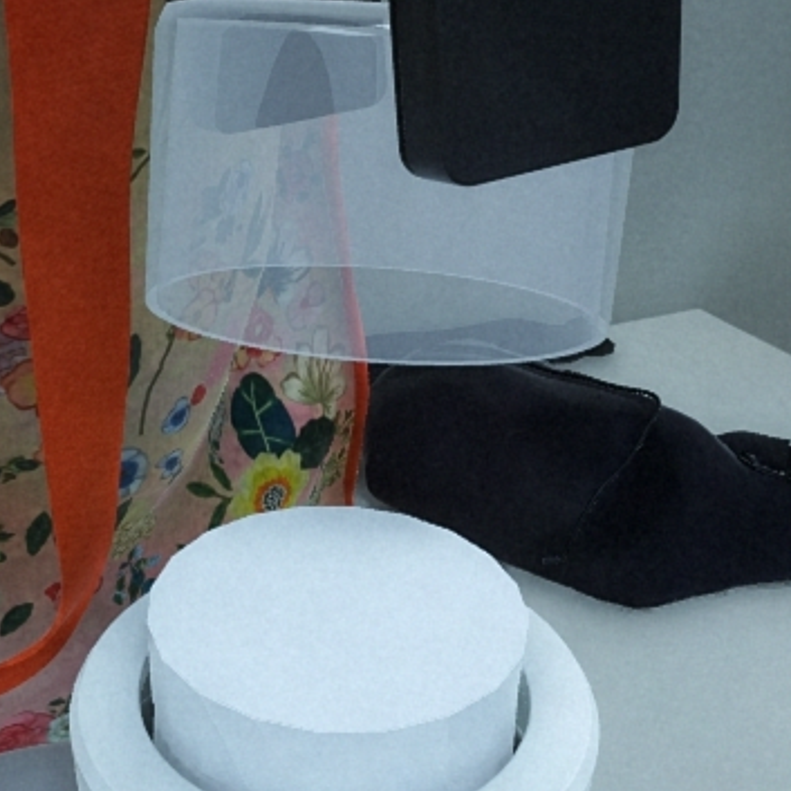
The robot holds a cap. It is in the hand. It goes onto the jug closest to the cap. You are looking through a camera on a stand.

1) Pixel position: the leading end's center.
(376, 309)
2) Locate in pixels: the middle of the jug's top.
(338, 601)
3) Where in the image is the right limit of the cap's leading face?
(605, 325)
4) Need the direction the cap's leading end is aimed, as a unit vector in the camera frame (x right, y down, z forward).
[-0.06, 0.91, 0.40]
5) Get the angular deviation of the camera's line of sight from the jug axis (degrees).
53.6°
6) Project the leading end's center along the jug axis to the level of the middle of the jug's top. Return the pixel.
(361, 539)
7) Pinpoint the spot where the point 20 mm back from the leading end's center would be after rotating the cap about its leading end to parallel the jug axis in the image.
(389, 99)
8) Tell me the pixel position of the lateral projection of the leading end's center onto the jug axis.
(350, 357)
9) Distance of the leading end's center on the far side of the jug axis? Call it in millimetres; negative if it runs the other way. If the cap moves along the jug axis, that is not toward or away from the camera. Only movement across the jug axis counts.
12
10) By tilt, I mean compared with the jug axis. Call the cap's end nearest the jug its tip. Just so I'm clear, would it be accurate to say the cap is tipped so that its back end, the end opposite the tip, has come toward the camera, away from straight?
No
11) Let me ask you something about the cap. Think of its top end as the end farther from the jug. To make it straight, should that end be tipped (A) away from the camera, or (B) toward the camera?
B
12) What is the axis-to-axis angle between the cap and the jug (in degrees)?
10.6°
